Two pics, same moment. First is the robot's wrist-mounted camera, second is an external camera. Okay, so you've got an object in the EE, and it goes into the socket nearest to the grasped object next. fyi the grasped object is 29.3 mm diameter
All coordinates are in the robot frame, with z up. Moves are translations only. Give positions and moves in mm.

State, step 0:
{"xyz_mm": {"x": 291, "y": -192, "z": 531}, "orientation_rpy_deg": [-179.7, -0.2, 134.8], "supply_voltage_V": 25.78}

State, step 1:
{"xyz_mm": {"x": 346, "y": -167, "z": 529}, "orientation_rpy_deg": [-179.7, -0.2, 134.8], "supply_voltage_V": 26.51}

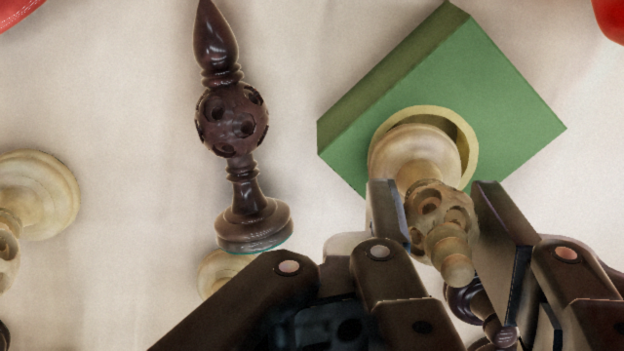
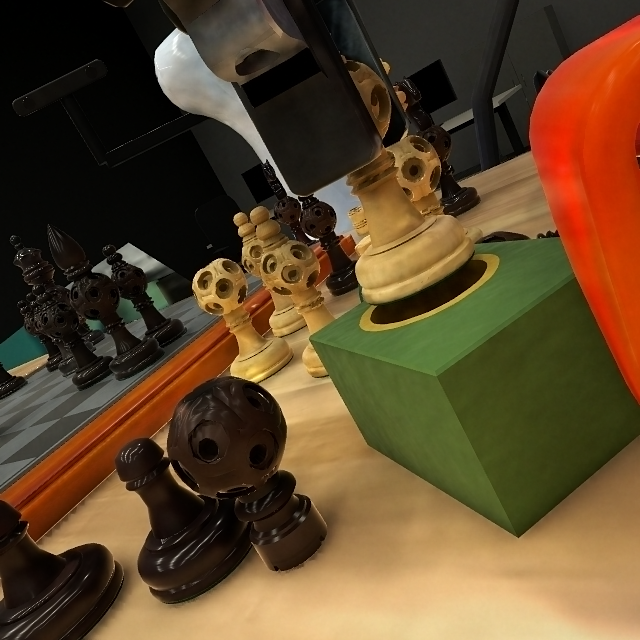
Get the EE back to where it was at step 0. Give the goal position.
{"x": 291, "y": -192, "z": 531}
